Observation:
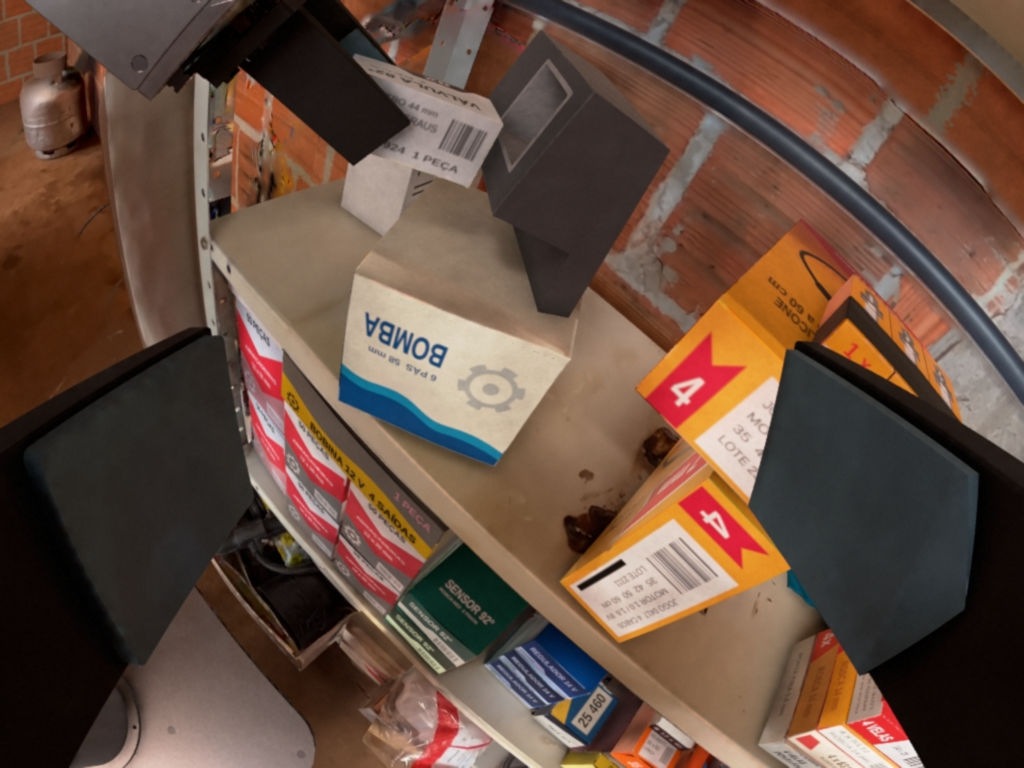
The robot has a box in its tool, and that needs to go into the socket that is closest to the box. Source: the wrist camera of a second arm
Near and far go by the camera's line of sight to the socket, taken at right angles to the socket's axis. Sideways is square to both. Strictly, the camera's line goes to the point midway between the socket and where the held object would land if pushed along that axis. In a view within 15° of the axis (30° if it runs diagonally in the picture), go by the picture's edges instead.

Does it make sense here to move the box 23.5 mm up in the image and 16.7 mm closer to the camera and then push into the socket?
Not yet. Tilt the box's back end 5.3 deg up in the image, pivoting on its leading end. Roll it 4.9 deg clockwise, as seen from its back end. Then make that move, and guide it straight in.
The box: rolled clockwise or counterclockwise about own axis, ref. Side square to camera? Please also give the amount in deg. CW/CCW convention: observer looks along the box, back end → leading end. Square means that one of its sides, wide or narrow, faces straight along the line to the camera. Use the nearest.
Clockwise, 16.7 deg
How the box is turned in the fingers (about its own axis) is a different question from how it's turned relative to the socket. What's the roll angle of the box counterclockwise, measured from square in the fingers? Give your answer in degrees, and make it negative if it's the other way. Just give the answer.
5.4
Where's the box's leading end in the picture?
x=479, y=142
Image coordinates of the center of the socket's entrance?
x=529, y=111
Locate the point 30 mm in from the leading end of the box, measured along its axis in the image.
x=420, y=119
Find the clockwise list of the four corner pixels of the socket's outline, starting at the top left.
x=546, y=63, x=569, y=95, x=511, y=166, x=497, y=125
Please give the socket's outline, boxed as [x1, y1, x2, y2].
[497, 63, 569, 166]
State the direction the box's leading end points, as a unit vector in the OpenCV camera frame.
[0.85, 0.18, 0.50]
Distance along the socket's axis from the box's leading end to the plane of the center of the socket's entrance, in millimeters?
6.5 mm
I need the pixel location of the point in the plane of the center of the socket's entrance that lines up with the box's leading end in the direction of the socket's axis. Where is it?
x=491, y=148
